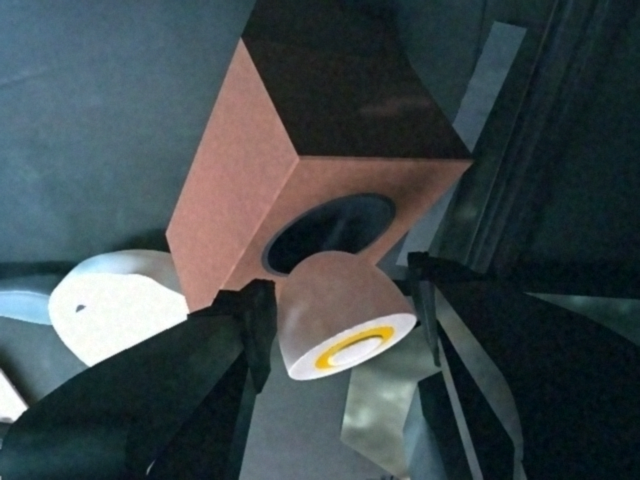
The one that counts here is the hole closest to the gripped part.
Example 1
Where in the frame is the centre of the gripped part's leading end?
[313, 259]

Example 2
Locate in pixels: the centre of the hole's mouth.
[330, 238]

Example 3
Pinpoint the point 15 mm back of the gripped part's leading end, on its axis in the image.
[333, 303]

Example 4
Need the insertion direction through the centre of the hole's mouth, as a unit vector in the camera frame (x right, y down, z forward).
[-0.38, -0.82, 0.43]

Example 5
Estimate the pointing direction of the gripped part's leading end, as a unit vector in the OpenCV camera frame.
[-0.38, -0.81, 0.45]

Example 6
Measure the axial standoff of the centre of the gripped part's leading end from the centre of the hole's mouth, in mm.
3.6 mm

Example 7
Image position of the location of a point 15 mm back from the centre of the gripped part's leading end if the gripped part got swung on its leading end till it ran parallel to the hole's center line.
[333, 304]

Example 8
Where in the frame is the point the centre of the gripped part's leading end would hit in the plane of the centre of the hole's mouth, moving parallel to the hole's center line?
[308, 249]

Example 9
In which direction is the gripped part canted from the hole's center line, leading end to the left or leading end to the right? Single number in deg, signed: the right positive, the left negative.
0

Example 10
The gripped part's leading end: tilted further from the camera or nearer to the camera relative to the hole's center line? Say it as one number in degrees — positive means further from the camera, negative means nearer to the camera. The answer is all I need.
2

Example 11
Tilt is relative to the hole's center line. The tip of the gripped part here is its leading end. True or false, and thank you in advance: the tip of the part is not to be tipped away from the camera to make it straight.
True
